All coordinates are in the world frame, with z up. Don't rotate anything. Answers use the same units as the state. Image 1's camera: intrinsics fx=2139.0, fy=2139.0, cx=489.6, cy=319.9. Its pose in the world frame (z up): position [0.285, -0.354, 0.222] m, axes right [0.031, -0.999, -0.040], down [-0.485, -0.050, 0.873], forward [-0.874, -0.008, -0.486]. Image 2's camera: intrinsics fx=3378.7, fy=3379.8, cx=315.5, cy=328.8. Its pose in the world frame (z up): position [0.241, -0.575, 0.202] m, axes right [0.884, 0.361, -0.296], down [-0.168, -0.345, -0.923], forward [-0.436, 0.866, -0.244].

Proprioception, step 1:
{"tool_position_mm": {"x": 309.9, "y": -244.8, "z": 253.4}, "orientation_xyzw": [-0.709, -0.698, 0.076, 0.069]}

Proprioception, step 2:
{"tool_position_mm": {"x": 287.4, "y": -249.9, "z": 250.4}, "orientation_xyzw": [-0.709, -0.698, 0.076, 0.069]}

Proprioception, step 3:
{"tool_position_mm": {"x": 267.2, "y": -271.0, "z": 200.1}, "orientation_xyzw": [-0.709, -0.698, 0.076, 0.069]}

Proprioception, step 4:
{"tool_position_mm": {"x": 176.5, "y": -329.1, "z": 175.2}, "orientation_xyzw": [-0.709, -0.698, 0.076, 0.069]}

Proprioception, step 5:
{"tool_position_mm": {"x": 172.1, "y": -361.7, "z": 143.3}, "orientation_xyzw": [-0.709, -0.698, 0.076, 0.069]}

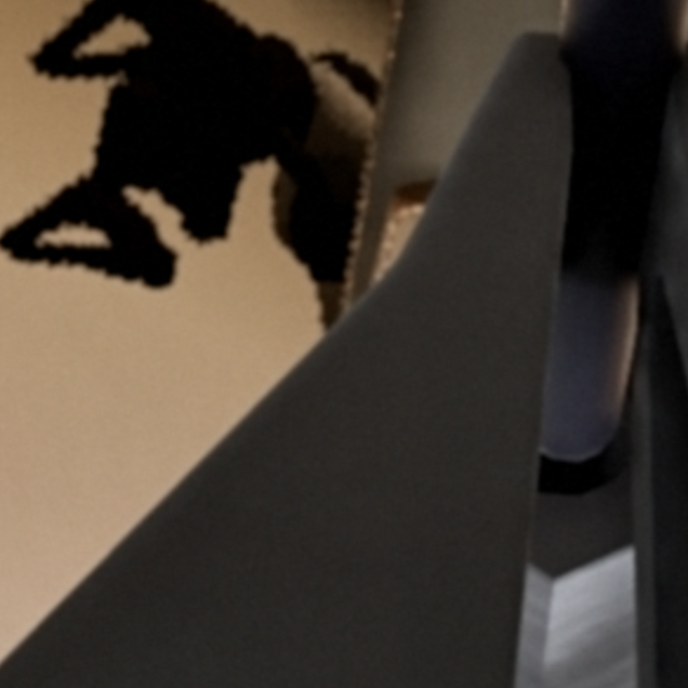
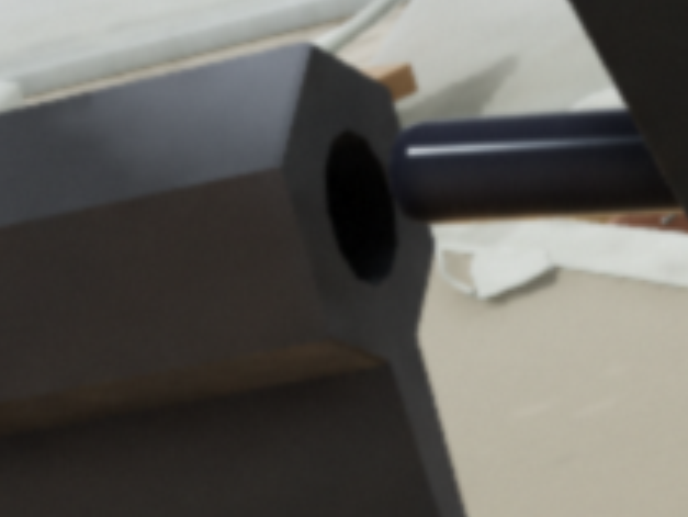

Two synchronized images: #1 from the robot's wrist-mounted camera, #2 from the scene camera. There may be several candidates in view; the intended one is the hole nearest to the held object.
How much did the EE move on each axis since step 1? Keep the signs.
{"x": -137.8, "y": -116.9, "z": -110.1}
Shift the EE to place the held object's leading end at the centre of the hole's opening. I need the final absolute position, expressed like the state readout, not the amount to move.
{"x": 168.4, "y": -361.7, "z": 141.4}
